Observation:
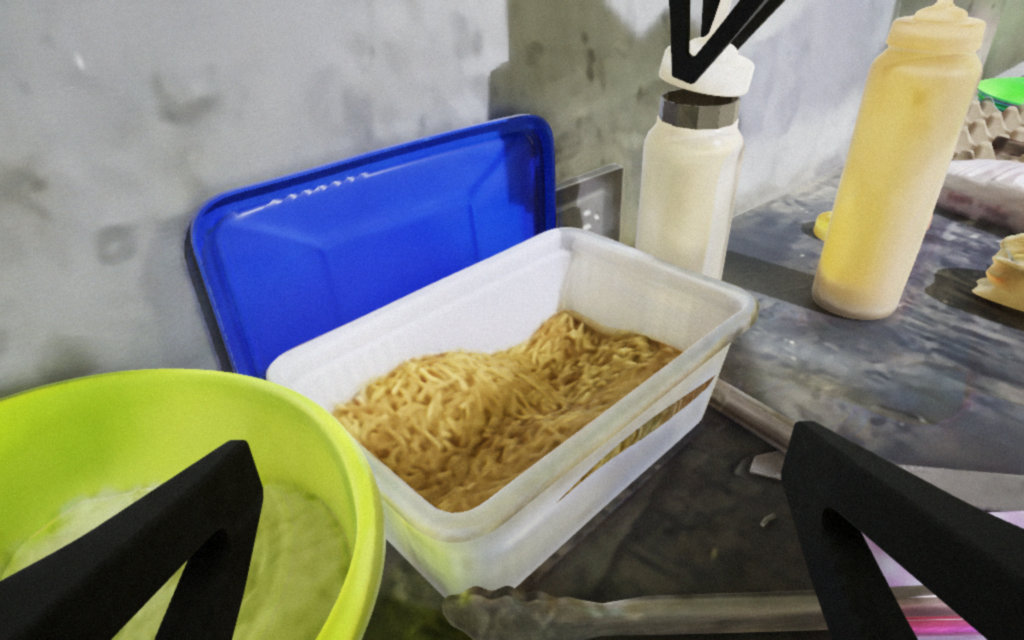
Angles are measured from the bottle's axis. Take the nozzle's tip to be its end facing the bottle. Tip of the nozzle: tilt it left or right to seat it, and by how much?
Right by 9°
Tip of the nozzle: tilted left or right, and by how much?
Left by 9°
